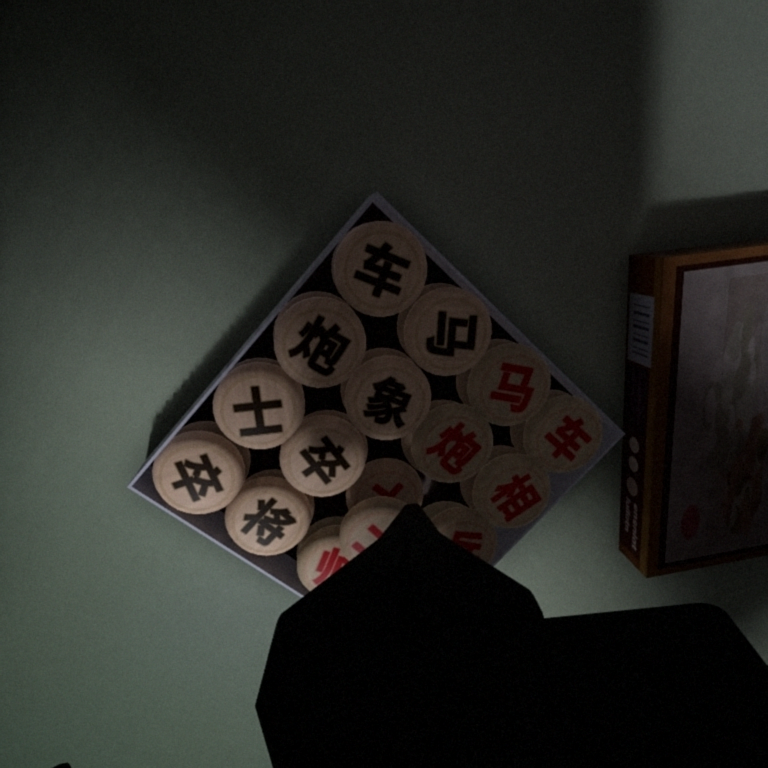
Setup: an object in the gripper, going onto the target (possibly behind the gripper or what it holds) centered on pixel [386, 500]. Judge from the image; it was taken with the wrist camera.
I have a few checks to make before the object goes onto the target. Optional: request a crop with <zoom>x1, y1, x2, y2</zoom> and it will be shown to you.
<zoom>280, 390, 460, 570</zoom>
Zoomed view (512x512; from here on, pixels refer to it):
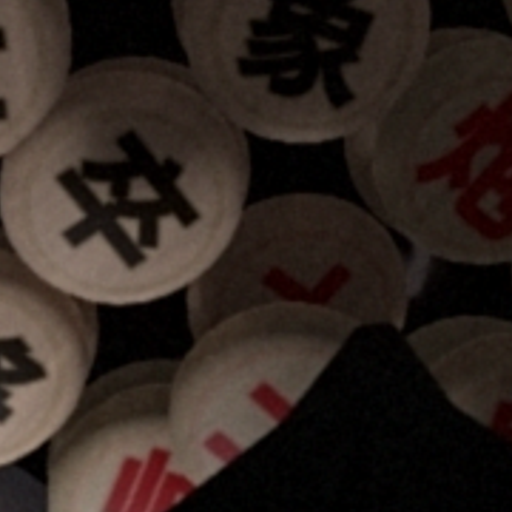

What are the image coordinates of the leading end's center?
(287, 394)

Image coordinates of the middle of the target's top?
(303, 315)

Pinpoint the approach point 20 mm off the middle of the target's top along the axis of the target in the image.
(330, 408)

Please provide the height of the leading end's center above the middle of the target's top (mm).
8.2

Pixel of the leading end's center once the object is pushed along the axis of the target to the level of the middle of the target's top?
(278, 356)

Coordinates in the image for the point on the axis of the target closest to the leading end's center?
(313, 351)

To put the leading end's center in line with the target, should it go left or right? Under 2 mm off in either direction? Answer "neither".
Right

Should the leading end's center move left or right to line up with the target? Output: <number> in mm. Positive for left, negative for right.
-4.1

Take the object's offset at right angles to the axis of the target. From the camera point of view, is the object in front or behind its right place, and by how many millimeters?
Behind, 4.5 mm

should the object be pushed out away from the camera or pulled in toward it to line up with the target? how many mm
pulled in toward the camera, 4.5 mm

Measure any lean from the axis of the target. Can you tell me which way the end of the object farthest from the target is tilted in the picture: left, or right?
Left

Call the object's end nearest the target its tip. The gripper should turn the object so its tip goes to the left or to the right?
So the tip goes to the left.
